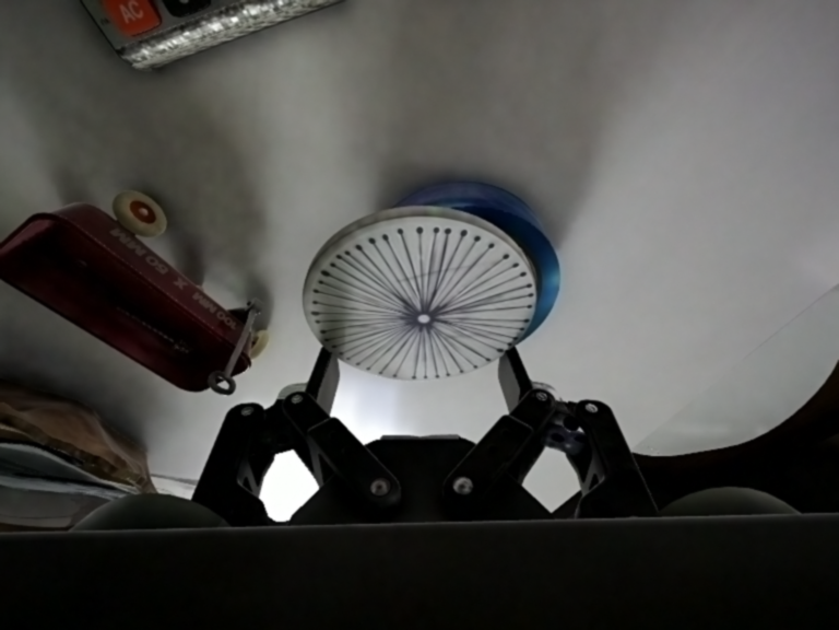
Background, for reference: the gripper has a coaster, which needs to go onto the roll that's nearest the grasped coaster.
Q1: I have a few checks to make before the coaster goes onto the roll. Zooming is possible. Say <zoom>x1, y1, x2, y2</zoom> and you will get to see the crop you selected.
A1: <zoom>200, 70, 670, 540</zoom>
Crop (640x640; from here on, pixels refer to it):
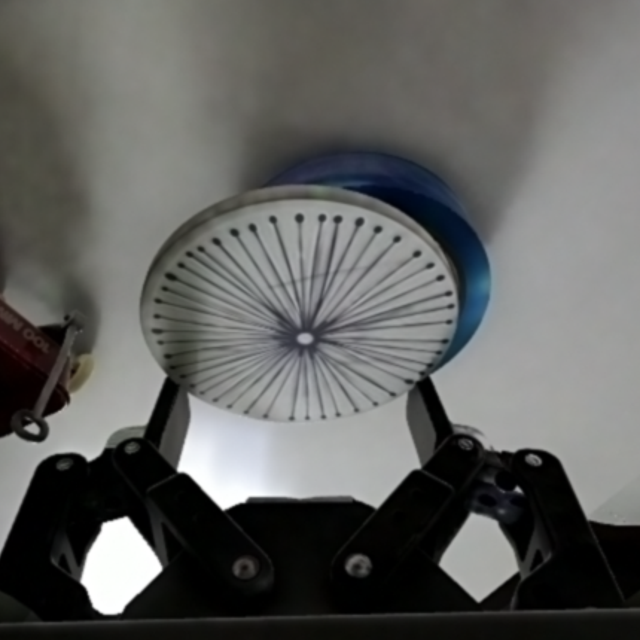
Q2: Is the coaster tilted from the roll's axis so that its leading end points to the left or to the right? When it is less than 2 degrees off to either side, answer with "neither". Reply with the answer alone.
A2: neither
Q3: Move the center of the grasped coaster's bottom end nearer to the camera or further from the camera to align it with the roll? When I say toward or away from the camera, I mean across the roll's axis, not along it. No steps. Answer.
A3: further
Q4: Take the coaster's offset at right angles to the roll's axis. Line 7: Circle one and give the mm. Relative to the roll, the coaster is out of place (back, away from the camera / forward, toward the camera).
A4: Forward, toward the camera, 7 mm
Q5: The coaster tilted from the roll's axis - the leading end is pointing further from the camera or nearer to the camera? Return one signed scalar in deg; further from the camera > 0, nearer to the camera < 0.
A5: -4
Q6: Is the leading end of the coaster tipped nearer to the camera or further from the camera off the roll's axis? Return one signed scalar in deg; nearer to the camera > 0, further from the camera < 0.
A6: 4
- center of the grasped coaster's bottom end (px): [299, 318]
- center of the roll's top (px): [353, 309]
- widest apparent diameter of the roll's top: 275 px
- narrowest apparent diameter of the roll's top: 211 px
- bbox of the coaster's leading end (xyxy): [143, 182, 453, 408]
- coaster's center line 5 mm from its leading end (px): [299, 329]
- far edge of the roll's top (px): [357, 398]
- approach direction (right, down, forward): [-0.02, -0.67, 0.74]
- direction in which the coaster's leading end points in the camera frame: [-0.02, -0.72, 0.69]
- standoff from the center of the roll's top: 10 mm
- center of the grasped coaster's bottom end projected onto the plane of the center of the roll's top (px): [298, 299]
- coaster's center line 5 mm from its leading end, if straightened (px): [299, 328]
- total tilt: 4 degrees
